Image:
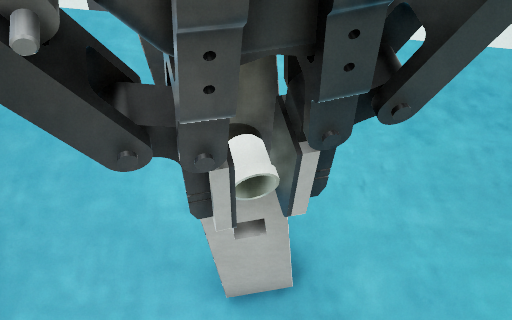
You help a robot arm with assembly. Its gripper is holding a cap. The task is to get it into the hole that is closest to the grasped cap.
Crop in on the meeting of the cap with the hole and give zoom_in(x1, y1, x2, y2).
zoom_in(180, 110, 320, 250)
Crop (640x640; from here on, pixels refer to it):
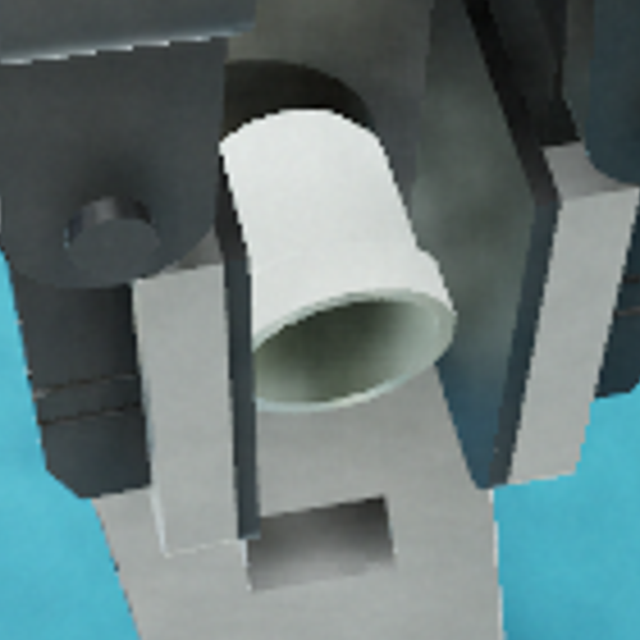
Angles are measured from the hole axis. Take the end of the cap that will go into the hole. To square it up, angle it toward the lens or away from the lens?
Away from the lens
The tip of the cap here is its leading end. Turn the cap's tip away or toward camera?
away
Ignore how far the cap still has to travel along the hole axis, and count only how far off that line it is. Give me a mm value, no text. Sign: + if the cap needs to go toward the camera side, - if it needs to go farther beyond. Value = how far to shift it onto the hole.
-3.6
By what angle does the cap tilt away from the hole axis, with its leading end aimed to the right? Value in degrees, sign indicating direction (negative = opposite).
-6
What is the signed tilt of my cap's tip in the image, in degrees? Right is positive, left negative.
-6°
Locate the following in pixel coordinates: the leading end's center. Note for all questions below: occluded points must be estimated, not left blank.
[283, 157]
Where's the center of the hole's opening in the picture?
[241, 151]
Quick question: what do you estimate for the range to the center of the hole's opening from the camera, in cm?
18.5 cm
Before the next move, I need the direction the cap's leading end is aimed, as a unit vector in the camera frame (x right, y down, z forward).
[-0.25, -0.83, 0.49]
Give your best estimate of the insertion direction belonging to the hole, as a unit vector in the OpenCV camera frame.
[-0.14, -0.79, 0.59]
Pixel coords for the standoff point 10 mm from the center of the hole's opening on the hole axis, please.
[257, 257]
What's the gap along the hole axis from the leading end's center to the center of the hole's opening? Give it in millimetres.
4.0 mm
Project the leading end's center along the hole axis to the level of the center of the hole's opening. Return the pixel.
[276, 115]
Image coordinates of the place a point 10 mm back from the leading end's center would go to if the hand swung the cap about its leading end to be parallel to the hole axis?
[301, 266]
